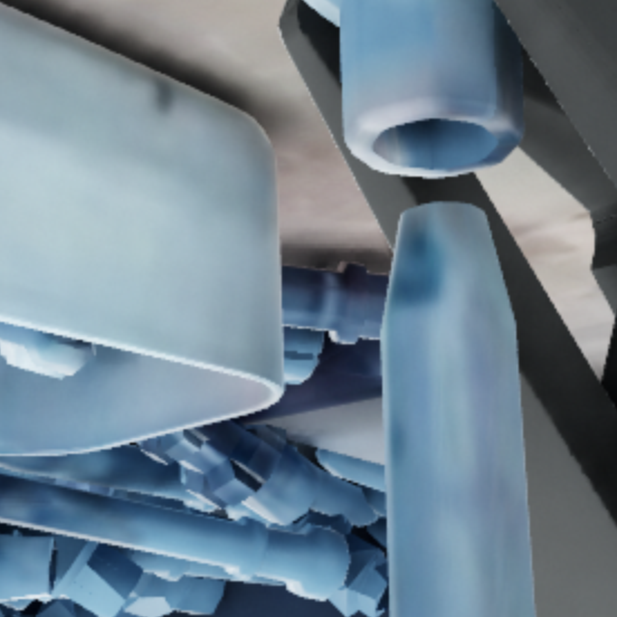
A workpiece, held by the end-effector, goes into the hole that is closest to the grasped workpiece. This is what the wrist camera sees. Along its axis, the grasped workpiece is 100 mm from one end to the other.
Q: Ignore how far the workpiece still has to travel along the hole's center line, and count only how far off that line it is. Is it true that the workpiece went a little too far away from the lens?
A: No
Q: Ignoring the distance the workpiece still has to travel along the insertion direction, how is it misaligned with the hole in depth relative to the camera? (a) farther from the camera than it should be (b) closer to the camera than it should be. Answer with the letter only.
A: b
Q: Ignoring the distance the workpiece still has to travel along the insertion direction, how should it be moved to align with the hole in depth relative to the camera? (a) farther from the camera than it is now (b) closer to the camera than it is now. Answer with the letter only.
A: a
